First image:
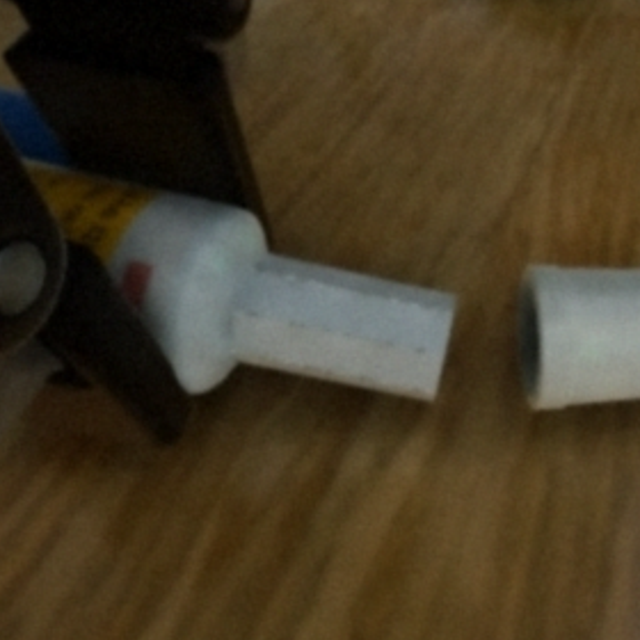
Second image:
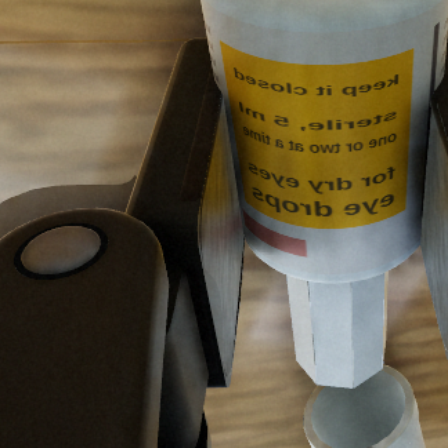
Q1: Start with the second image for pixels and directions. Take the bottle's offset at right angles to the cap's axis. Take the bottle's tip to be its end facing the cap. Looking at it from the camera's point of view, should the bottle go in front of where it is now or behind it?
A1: front
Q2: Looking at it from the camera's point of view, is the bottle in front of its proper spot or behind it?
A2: behind
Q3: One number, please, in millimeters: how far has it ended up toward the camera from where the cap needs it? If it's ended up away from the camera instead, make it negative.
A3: -2.8 mm
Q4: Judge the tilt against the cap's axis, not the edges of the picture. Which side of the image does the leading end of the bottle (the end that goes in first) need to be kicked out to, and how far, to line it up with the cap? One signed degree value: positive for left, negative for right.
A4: -11°
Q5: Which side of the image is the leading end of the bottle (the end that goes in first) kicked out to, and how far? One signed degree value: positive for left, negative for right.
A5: 11°
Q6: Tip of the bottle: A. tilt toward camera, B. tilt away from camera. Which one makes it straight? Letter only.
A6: A
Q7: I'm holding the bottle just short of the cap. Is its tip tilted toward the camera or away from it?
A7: Away from the camera.
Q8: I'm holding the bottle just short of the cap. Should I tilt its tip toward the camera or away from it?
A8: Toward the camera.
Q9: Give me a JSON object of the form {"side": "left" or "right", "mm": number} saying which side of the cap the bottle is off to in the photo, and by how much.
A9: {"side": "right", "mm": 0.9}
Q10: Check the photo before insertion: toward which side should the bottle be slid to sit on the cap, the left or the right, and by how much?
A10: The left, 0.9 mm
